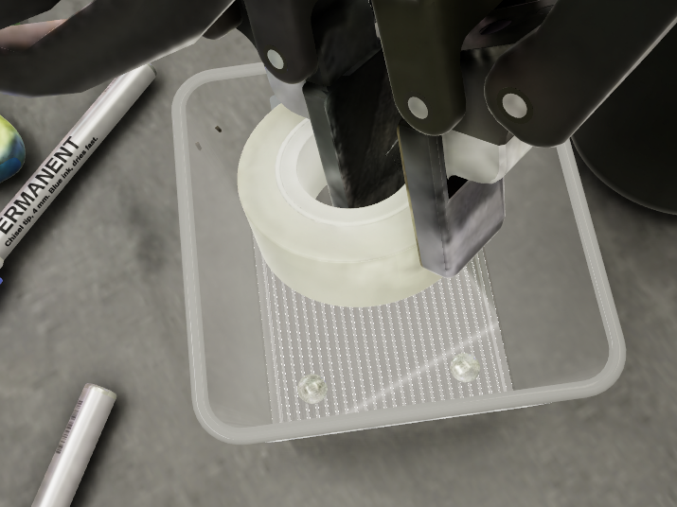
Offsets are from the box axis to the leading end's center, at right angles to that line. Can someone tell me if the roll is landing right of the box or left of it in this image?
It's landing left of it.
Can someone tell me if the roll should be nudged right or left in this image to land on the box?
It should be nudged right.
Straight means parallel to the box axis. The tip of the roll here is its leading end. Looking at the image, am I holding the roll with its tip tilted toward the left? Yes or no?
No
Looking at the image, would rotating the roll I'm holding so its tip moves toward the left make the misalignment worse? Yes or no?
No
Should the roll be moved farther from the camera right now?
Yes
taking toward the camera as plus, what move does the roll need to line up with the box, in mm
-3 mm
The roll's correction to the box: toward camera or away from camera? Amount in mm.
Away from camera, 3 mm.
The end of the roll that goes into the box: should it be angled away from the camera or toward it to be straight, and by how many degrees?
Away from the camera, 12°
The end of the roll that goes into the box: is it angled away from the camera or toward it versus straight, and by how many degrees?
Toward the camera, 12°
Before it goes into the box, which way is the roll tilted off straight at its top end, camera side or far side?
Far side
